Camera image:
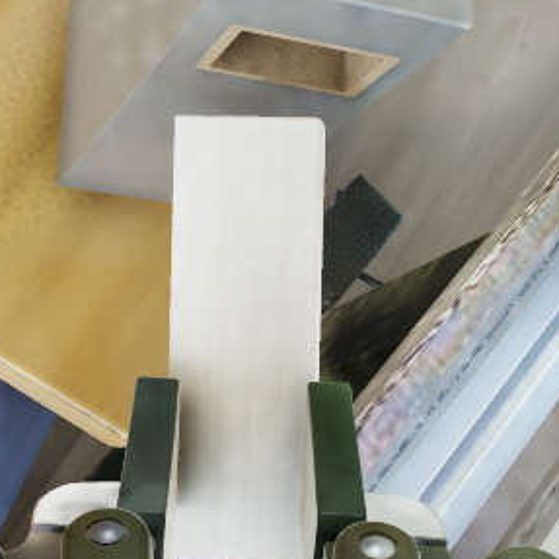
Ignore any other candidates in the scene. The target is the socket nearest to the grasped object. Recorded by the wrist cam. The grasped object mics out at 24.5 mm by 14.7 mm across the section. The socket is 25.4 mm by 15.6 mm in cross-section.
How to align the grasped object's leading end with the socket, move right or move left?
right
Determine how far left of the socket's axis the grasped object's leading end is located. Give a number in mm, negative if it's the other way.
7.2
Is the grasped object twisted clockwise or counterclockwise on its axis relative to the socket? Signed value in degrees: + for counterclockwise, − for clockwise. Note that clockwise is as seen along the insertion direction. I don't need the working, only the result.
27
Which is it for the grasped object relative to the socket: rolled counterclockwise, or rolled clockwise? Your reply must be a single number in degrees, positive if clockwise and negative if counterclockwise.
-27
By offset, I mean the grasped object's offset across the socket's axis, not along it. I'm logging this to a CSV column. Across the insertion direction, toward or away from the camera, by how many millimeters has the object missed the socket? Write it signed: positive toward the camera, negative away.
-7.7
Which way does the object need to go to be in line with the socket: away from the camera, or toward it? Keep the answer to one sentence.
It needs to go toward the camera.
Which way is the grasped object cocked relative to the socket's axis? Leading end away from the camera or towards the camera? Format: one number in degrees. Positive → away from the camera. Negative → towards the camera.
-16
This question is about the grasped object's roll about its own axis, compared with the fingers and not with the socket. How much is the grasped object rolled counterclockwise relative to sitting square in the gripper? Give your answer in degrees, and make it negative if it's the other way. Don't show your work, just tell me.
8
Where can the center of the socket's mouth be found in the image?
(296, 63)
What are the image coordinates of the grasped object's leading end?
(252, 120)
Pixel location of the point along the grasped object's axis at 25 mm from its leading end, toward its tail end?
(248, 266)
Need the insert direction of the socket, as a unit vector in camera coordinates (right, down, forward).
[0.02, -0.97, 0.25]
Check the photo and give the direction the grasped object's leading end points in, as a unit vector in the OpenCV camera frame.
[0.03, -1.00, -0.03]
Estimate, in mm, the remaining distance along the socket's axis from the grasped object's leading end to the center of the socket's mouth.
7.4 mm
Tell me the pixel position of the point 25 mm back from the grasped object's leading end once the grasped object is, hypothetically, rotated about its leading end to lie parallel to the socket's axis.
(247, 261)
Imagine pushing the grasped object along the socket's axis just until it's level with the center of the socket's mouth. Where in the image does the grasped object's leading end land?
(253, 80)
